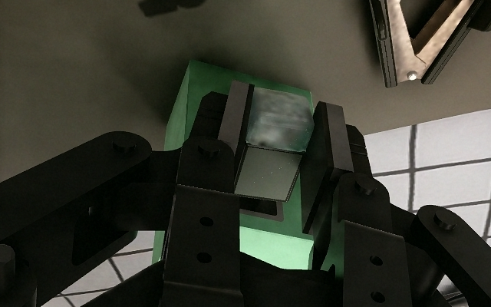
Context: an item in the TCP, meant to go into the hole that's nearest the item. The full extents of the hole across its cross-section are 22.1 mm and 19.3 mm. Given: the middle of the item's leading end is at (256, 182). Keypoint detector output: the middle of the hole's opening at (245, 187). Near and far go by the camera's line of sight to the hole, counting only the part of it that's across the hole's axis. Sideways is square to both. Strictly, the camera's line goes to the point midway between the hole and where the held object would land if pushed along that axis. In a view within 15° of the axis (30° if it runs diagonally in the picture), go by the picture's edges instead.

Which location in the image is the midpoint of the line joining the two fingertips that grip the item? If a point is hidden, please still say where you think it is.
(277, 131)
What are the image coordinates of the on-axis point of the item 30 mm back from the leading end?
(281, 109)
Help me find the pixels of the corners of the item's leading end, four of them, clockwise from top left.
(227, 162), (283, 170), (288, 204), (228, 196)
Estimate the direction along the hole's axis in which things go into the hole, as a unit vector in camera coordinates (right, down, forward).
[-0.34, 0.66, 0.67]
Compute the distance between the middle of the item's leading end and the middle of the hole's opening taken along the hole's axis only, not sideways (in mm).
6.0 mm
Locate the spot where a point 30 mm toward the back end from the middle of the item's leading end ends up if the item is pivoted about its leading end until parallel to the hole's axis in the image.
(292, 119)
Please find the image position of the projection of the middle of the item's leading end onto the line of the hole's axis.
(251, 176)
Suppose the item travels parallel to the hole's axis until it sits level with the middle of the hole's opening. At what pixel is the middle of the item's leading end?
(250, 193)
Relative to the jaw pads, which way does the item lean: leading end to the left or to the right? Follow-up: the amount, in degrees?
0 degrees
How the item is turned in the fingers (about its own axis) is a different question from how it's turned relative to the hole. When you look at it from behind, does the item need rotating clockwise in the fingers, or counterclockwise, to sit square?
clockwise
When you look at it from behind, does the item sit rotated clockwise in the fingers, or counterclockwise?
counterclockwise
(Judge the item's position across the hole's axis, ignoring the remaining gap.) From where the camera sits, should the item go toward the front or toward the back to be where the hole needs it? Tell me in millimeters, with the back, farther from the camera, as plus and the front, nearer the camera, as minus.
+1.5 mm
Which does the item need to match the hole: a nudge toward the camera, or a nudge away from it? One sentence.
It needs a nudge away from the camera.
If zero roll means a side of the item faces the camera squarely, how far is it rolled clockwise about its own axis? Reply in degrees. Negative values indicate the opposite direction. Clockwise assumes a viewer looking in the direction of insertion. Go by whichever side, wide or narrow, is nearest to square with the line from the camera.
-16
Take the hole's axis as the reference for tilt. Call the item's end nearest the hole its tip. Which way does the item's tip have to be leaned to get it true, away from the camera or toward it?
Away
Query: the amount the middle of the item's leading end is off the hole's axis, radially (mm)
3.0 mm
